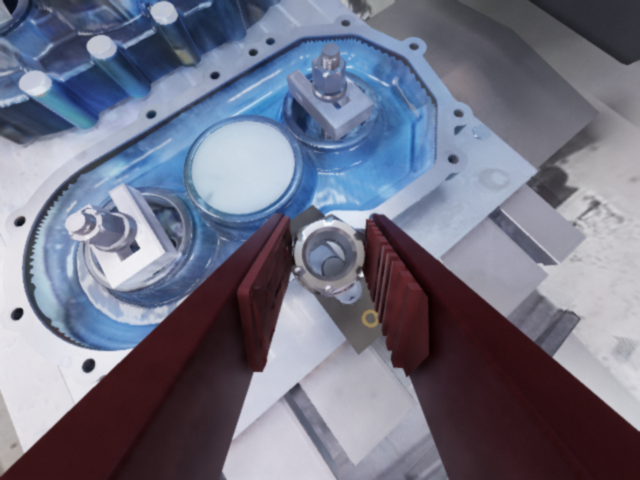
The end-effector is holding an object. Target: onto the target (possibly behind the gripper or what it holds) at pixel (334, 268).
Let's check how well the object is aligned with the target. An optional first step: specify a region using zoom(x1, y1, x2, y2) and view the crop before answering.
zoom(280, 210, 400, 330)
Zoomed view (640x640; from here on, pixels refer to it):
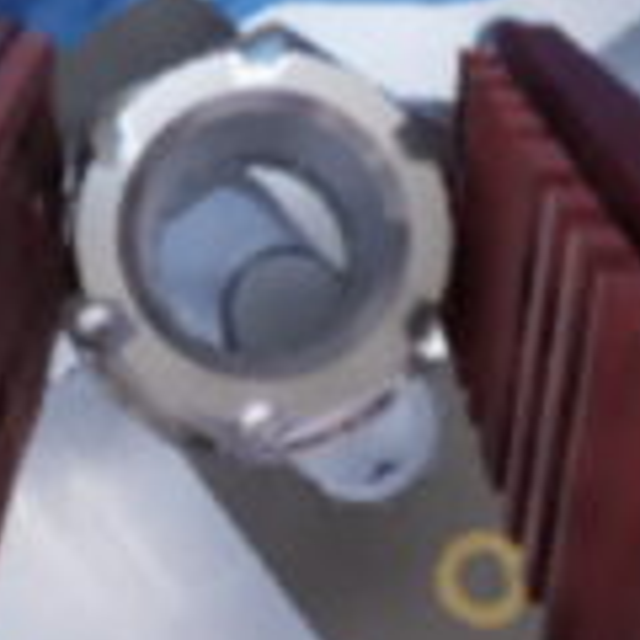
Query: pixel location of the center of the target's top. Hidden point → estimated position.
(289, 312)
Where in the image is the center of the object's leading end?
(251, 259)
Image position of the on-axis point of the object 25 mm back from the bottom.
(263, 231)
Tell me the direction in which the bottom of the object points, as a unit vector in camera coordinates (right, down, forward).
[0.01, 0.16, 0.99]
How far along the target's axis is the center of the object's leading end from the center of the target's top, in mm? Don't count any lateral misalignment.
Unclear when looking along the axis: probably 16 to 29 mm. A side view would help.
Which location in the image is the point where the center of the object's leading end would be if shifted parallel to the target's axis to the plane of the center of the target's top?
(246, 292)
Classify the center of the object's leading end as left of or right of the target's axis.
left
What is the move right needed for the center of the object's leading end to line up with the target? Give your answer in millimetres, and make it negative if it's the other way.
4.5
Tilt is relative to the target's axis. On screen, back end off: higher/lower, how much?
Lower, 4°
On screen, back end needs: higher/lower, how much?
Higher, 4°
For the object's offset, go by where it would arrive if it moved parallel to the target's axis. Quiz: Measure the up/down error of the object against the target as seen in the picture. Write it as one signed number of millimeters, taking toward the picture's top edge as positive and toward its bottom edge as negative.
+2.1 mm
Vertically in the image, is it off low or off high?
High
